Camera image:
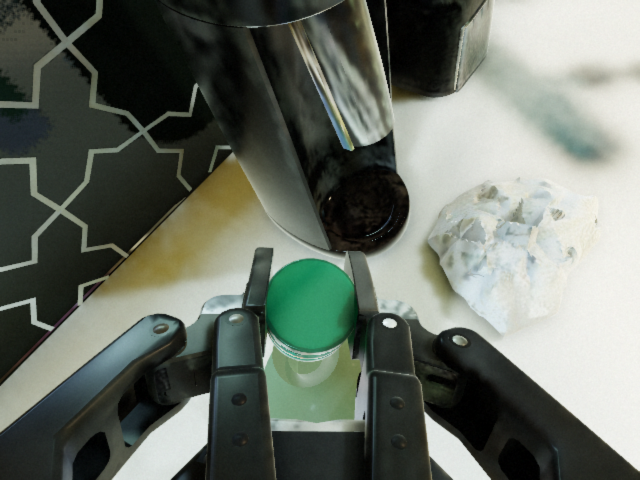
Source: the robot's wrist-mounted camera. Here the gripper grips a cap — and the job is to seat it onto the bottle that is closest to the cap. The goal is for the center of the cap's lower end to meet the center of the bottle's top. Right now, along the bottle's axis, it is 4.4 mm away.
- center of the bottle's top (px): (305, 351)
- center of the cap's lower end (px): (307, 318)
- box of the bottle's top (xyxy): [272, 318, 338, 387]
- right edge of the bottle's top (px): (339, 350)
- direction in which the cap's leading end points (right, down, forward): [-0.08, 0.40, 0.91]
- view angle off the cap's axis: 13.2 degrees
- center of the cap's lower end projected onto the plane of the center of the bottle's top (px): (310, 322)

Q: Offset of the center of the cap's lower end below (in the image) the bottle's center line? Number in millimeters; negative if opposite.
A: -10.9

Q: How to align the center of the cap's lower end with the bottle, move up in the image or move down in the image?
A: down

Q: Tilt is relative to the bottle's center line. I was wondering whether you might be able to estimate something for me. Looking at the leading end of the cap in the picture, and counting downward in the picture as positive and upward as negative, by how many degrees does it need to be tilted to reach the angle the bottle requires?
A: +3.9°

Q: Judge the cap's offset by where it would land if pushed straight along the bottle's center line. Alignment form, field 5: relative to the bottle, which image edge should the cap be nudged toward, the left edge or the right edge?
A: Left edge

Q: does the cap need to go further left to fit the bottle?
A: yes

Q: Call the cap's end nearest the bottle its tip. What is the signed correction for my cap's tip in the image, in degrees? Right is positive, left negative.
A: 14.9°

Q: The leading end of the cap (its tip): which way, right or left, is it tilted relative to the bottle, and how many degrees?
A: Left, 14.9°
